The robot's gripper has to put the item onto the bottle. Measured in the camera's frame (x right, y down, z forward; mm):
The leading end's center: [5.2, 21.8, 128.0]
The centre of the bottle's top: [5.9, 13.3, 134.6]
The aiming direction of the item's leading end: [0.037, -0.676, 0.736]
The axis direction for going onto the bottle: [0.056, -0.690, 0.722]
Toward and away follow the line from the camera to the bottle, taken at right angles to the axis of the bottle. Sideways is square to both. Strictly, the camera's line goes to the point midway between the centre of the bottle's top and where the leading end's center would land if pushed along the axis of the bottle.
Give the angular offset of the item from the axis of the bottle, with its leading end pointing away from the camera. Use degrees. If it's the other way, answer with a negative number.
1.1
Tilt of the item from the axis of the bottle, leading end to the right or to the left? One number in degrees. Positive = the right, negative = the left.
-1.1
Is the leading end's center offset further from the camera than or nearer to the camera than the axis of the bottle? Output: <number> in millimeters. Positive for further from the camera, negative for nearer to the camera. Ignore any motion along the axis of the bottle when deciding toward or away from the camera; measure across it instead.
2
